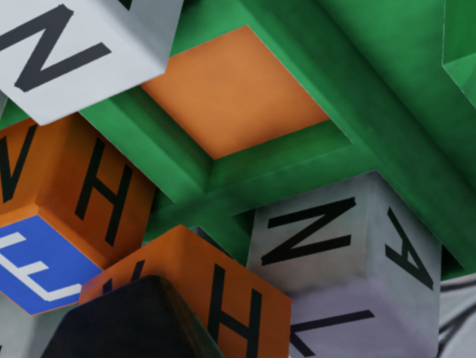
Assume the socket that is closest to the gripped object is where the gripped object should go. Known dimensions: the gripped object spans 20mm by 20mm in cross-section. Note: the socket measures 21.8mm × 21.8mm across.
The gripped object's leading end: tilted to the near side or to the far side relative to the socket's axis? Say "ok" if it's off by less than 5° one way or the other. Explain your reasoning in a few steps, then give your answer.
Leading end at (186, 288)
10 mm back along its center line: (177, 354)
If it were straight, that would be at (172, 356)
The difference has a component of 2.6 px to the near side
At about 4.13 px/mm, that's 2.6 / 4.13 = 0.6 mm
Its tail end leans asin(0.6 / 10) = 3° that way, so its leading end points to the far side
So: ok

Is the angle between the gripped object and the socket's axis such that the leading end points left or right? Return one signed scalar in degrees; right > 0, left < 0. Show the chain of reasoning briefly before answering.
Leading end at (186, 288)
10 mm back along its center line: (177, 354)
If it were straight, that would be at (172, 356)
The difference has a component of 4.8 px right
At about 8.18 px/mm, that's 4.8 / 8.18 = 0.6 mm
Its tail end leans asin(0.6 / 10) = 3° that way, so its leading end points left
So: -3

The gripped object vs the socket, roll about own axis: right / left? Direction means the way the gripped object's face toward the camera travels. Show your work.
Across its leading end, its midline runs from (127, 250) to (242, 325)
Matched to the socket, that would run from (138, 245) to (231, 329)
So it's rolled about 11° left
So: left

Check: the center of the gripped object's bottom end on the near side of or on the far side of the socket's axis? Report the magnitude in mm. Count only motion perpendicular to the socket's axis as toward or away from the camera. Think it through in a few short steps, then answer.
Leading end at (186, 288), socket at (225, 116)
Gap along the axis ≈ 17.7 mm
Pushed straight in, it lands at (208, 182)
Its miss has a component of 67.4 px to the far side
Scale that way ≈ 4.77 px/mm
Offset = 67.4 / 4.77 = 14.1 mm
So: 14.1 mm to the far side
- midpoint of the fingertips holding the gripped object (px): (172, 352)
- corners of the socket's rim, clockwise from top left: (100, 89), (246, 27), (351, 144), (207, 192)
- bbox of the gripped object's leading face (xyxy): [78, 217, 297, 351]
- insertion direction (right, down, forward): [0.20, -0.72, 0.66]
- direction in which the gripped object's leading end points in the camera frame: [0.14, -0.69, 0.71]
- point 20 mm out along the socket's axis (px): (199, 241)
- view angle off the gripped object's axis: 54°
